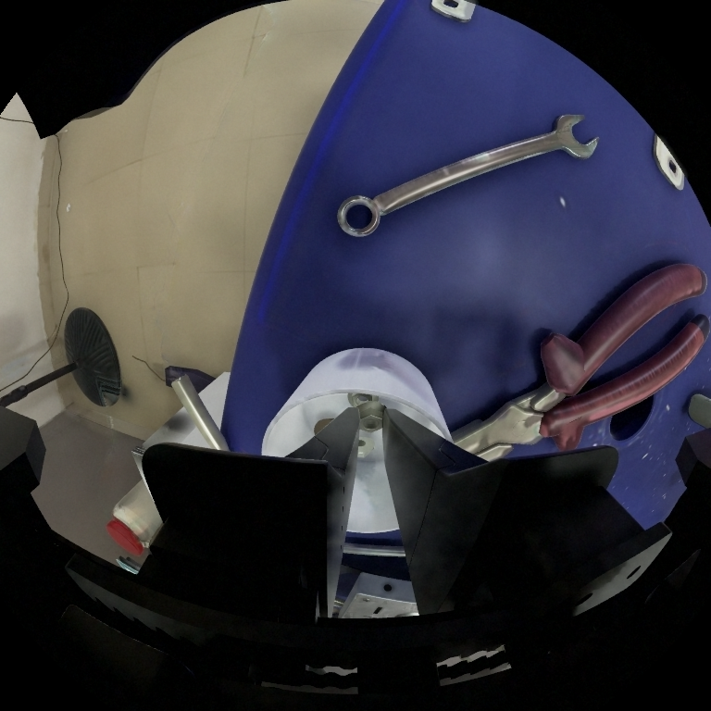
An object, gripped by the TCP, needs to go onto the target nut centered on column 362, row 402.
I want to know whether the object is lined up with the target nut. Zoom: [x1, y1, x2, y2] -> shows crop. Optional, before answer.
[330, 360, 430, 460]
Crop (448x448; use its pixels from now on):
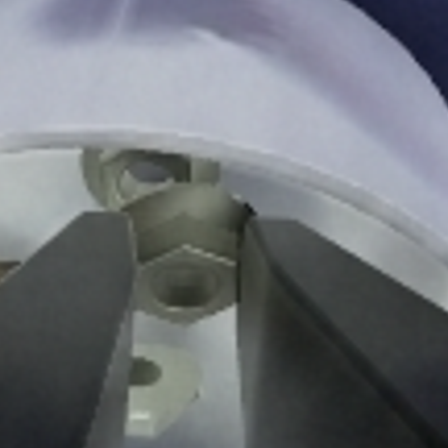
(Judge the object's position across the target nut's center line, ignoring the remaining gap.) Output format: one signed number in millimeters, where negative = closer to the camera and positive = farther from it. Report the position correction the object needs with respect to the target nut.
3.6
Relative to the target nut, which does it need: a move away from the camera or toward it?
away
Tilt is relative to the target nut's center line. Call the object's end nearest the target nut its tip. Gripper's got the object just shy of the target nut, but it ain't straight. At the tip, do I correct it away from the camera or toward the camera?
Away
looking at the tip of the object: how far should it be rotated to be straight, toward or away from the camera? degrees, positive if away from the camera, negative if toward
+12°
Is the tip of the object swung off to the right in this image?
No.
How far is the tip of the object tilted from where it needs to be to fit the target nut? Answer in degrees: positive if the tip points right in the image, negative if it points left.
-7°
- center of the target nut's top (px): (147, 187)
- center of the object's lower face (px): (182, 242)
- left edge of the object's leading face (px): (100, 237)
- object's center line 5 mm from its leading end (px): (185, 284)
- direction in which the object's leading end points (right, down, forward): [0.00, -0.55, 0.84]
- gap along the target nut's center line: 14.8 mm
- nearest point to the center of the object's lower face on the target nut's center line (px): (132, 270)
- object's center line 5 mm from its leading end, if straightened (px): (179, 273)
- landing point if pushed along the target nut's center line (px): (191, 160)
